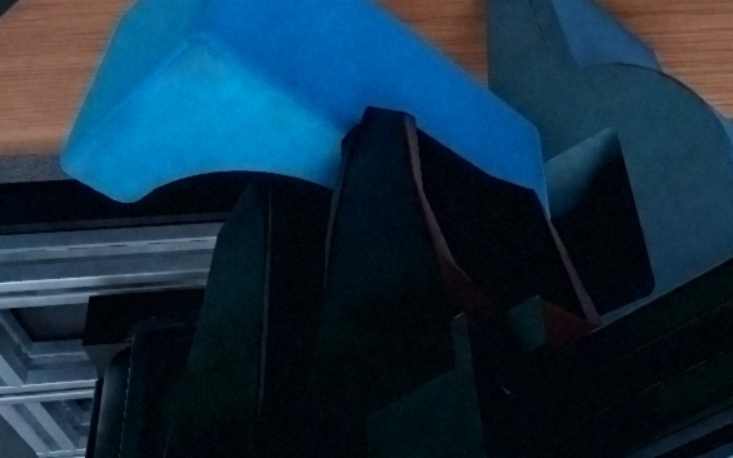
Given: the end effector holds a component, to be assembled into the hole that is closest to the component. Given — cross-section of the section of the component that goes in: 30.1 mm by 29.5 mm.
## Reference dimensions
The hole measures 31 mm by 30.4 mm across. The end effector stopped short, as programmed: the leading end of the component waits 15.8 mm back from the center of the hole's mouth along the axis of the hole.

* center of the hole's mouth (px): (558, 240)
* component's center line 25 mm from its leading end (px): (360, 159)
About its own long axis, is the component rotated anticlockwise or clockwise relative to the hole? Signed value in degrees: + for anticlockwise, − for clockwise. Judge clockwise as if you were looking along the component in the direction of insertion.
5
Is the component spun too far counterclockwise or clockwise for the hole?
Counterclockwise
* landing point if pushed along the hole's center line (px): (541, 272)
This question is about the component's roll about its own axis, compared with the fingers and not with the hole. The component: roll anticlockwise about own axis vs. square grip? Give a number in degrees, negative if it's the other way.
0
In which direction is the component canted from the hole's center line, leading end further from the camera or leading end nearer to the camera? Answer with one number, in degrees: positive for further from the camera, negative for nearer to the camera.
-9
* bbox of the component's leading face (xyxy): [412, 129, 564, 365]
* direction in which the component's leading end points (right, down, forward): [0.67, 0.54, 0.51]
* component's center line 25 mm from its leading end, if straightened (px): (361, 187)
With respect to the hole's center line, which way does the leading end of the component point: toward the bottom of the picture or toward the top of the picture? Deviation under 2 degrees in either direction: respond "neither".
down
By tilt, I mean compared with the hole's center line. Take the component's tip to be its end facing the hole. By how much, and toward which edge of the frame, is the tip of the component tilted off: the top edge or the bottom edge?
8° toward the bottom edge
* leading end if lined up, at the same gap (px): (497, 208)
